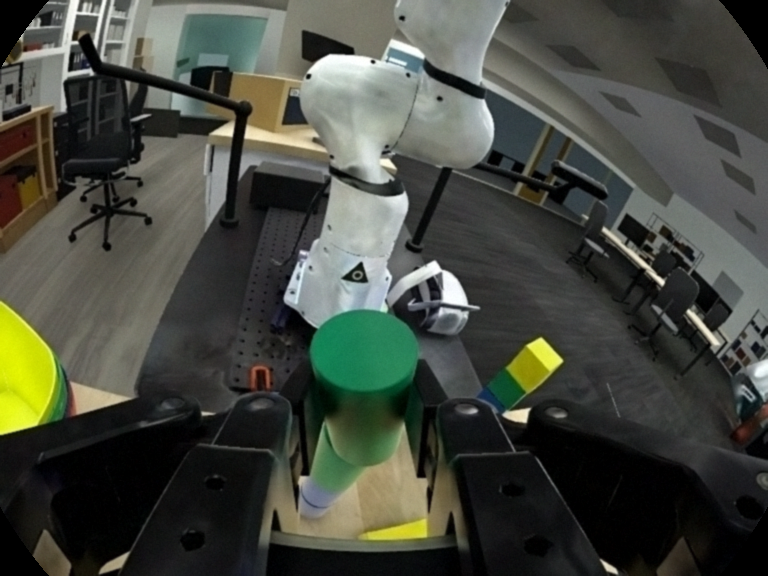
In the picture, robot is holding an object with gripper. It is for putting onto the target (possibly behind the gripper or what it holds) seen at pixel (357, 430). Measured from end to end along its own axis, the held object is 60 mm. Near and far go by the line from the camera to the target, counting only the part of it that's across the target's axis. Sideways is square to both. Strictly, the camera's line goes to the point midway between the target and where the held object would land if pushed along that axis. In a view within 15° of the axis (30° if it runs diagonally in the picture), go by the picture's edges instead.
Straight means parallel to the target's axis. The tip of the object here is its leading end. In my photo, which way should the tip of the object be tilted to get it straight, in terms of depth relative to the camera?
Toward the camera
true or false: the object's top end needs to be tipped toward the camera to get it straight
false
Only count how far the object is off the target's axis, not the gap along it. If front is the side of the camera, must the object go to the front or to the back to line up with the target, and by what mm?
To the back, 3.2 mm.
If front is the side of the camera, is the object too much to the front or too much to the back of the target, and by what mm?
Too much to the front, 3.2 mm.
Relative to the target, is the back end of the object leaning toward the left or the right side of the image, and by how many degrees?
Toward the left side, 13 degrees
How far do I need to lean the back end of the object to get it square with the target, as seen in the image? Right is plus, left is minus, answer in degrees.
13°
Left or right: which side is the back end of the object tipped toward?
Left
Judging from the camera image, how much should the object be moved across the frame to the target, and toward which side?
4.0 mm toward the left
